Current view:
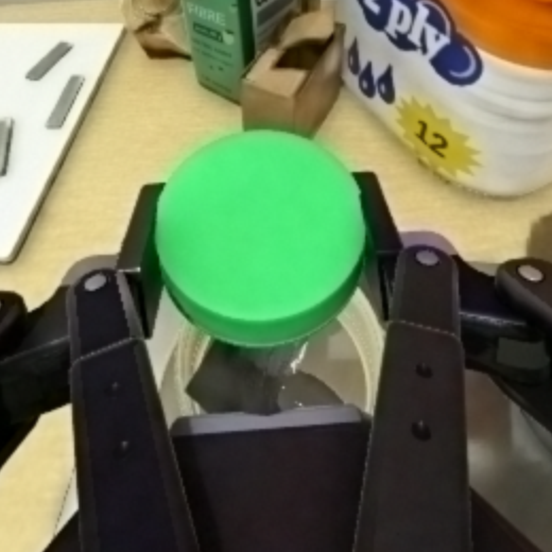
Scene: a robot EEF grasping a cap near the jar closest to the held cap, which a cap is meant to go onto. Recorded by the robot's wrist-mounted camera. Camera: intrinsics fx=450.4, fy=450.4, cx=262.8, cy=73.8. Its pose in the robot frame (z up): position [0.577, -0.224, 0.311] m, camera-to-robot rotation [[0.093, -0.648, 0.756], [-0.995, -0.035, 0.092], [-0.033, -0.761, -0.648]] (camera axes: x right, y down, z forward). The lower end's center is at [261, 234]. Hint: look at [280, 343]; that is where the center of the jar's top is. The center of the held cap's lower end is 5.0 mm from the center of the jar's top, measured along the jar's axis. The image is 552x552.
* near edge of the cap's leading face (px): [265, 348]
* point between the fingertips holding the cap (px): [259, 200]
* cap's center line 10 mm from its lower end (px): [260, 215]
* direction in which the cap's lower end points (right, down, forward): [0.03, 0.76, 0.65]
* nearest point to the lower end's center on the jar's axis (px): [280, 335]
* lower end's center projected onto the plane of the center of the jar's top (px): [262, 243]
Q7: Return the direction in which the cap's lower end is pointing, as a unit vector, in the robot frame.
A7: [0.01, 0.00, -1.00]
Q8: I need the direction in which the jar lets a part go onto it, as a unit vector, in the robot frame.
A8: [0.00, 0.00, -1.00]
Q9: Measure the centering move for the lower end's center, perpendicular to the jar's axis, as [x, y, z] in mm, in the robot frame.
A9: [-26.5, -7.3, 0.0]
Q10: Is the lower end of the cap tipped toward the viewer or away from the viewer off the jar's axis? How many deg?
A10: 0 deg
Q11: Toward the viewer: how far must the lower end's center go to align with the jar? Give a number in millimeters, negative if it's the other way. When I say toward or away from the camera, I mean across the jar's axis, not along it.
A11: 27.3
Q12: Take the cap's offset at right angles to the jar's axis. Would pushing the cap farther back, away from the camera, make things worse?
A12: Yes
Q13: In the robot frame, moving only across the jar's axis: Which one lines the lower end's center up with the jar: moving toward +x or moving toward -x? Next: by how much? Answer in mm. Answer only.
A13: -x, 26.5 mm
